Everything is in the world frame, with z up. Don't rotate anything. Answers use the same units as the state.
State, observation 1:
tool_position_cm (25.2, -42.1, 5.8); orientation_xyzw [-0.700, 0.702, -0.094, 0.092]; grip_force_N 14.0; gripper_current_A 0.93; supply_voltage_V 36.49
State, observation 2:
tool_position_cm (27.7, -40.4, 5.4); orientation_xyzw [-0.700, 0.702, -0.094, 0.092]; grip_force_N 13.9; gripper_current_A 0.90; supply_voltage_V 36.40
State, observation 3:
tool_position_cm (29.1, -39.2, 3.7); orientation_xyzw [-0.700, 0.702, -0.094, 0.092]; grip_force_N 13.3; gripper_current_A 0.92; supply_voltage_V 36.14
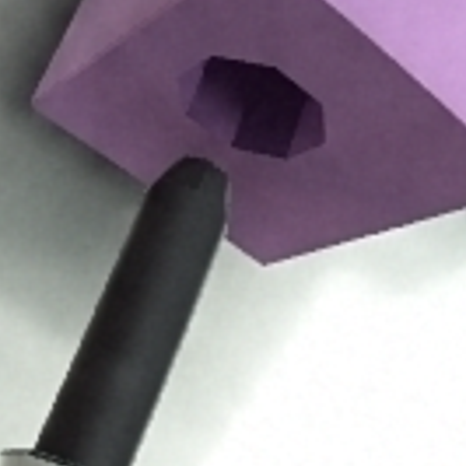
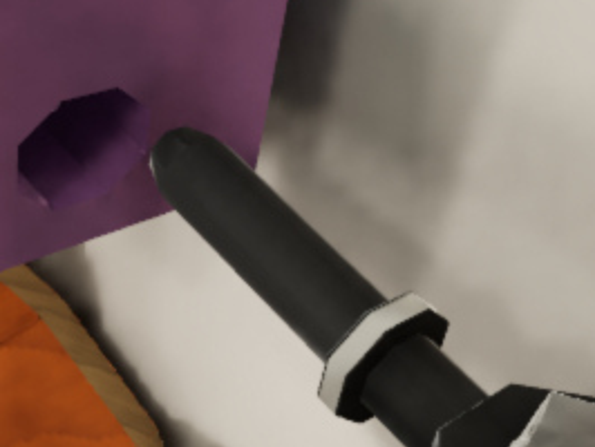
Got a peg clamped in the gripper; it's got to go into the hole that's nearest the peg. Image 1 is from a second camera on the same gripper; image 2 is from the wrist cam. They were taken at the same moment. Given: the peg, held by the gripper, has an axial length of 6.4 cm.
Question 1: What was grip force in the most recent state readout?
13.3 N

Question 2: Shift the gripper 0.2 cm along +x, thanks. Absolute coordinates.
(29.3, -39.2, 3.7)

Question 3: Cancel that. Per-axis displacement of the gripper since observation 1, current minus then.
(3.9, 2.9, -2.1)
